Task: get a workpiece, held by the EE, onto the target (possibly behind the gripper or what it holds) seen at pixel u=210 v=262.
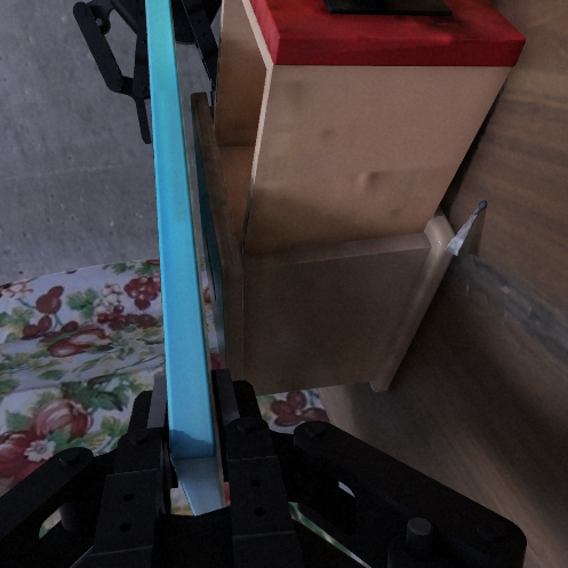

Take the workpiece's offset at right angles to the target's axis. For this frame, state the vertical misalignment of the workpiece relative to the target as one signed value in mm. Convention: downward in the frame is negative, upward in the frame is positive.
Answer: -8.7 mm

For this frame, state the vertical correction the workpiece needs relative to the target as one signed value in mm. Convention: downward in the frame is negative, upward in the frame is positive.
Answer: +8.7 mm

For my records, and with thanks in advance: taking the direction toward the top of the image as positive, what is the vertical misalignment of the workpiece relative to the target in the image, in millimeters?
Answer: -8.7 mm

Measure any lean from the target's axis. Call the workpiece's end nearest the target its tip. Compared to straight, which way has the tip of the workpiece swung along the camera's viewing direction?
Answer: Toward the camera

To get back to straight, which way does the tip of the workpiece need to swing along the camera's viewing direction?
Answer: Away from the camera

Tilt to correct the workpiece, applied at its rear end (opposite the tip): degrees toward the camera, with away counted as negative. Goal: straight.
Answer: 2°
